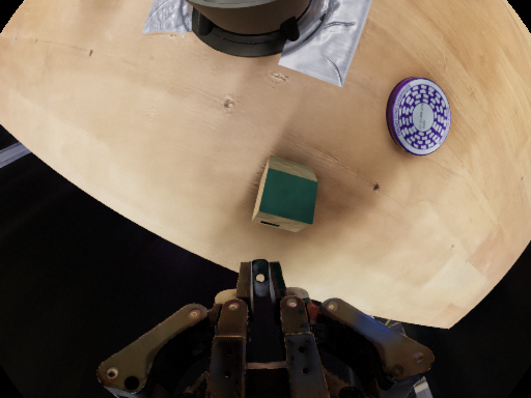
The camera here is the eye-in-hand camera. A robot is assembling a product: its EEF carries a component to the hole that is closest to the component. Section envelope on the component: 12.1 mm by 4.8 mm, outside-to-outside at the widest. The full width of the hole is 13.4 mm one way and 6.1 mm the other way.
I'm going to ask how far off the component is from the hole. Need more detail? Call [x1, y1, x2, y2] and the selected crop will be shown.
[220, 180, 350, 310]
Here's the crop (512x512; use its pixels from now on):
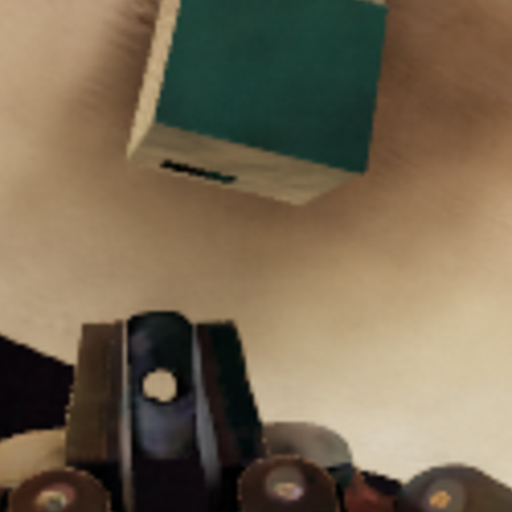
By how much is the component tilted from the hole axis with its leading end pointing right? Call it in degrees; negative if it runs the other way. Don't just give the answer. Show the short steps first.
Leading end at [155, 311]
20 mm back along its center line: [161, 426]
If it were straight, that would be at [131, 424]
The difference has a component of 29.9 px right
At about 5.89 px/mm, that's 29.9 / 5.89 = 5.1 mm
Its tail end leans asin(5.1 / 20) = 15° that way, so its leading end points left
So: -15
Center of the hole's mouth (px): [198, 172]
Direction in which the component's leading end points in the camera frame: [-0.05, -0.95, 0.32]
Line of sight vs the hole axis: 77°
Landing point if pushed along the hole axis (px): [185, 172]
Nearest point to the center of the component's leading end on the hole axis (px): [169, 313]
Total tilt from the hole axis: 15°
